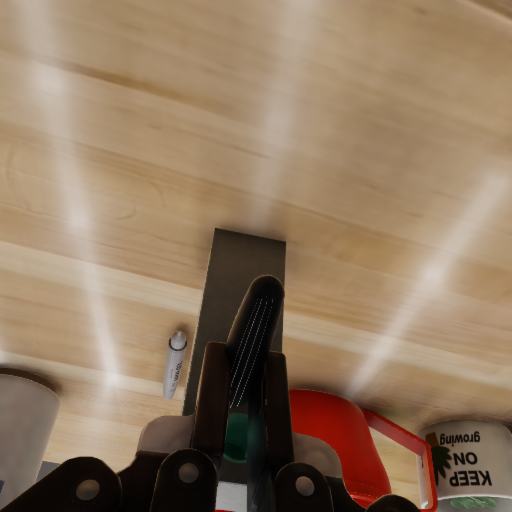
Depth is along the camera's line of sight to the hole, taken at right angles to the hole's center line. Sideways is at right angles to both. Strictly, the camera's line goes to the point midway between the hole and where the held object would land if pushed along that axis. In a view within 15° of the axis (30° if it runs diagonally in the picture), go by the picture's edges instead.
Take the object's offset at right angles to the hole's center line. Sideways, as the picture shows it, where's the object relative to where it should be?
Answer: Too far left

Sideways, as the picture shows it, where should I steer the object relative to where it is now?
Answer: Further right

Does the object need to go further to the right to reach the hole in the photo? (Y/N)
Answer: Y

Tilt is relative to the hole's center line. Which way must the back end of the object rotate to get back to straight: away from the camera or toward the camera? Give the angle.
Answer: Toward the camera, 7°

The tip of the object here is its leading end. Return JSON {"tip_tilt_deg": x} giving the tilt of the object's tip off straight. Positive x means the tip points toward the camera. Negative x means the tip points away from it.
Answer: {"tip_tilt_deg": 7}

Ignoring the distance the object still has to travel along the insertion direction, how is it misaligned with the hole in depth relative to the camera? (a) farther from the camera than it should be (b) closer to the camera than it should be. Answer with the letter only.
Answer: a

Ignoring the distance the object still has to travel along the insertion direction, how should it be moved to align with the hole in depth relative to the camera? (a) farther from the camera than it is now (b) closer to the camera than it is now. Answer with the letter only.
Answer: b
